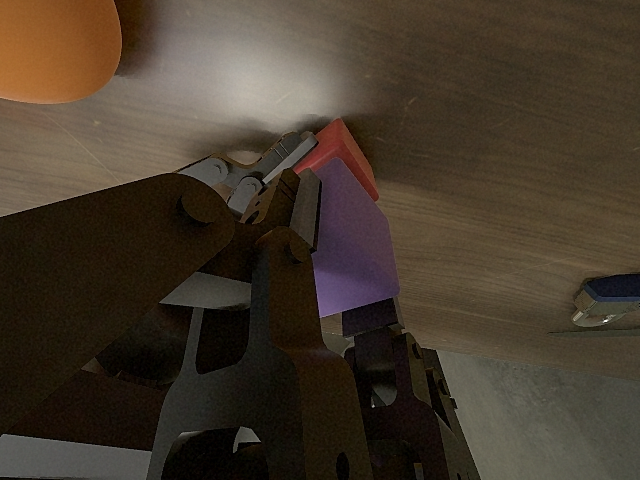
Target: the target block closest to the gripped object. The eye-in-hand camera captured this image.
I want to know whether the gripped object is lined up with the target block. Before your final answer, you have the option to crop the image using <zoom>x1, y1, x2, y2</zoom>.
<zoom>170, 80, 430, 340</zoom>
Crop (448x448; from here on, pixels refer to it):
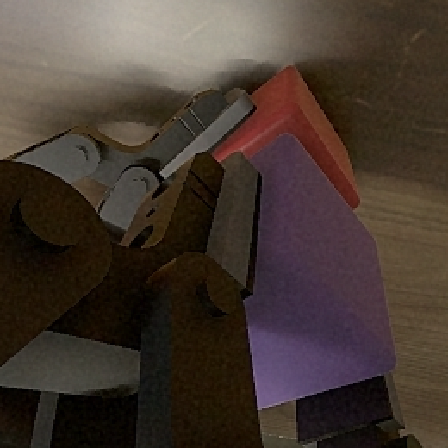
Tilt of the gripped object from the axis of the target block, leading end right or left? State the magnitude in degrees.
3 degrees right
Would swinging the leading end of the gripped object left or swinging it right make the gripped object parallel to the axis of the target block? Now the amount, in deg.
3 degrees left
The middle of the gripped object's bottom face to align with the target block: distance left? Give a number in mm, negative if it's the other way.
-0.6
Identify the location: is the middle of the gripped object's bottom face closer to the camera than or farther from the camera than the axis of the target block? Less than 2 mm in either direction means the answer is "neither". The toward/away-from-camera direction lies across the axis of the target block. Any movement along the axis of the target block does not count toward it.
Closer
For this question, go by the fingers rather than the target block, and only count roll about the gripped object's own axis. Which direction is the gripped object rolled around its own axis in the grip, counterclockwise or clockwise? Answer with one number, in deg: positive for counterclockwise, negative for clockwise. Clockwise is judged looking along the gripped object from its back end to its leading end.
1
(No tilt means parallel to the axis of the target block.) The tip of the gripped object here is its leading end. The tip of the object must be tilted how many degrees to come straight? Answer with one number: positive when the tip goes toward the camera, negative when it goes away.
-3°
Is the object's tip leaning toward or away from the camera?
It's leaning toward the camera.
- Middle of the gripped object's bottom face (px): (273, 226)
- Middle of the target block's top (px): (276, 194)
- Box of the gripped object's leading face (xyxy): [170, 125, 377, 294]
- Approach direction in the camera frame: [0.05, -0.67, 0.74]
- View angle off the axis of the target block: 30 degrees
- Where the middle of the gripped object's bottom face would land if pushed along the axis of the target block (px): (275, 187)
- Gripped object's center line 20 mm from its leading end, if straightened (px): (272, 275)
